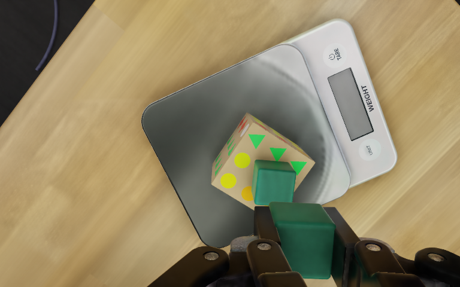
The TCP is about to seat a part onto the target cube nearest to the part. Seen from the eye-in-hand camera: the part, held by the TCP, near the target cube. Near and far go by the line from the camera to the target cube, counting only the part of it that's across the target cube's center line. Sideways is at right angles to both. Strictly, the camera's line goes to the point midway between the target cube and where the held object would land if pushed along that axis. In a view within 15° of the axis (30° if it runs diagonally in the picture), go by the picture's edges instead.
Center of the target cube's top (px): (275, 188)
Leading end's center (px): (292, 226)
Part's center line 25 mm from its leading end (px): (303, 251)
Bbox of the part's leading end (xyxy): [264, 200, 321, 251]
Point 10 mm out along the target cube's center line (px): (278, 194)
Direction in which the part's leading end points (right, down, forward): [0.00, -0.19, 0.98]
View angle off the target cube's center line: 22°
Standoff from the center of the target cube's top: 59.5 mm
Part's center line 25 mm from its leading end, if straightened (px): (305, 253)
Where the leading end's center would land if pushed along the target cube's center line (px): (273, 185)
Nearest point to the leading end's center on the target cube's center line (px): (295, 230)

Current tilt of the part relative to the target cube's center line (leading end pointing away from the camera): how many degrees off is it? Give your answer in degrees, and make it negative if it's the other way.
2

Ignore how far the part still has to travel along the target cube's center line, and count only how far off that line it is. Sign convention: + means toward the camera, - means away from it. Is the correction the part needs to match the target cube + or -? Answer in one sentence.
The correction is -.

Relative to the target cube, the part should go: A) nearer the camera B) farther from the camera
B
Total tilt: 2°
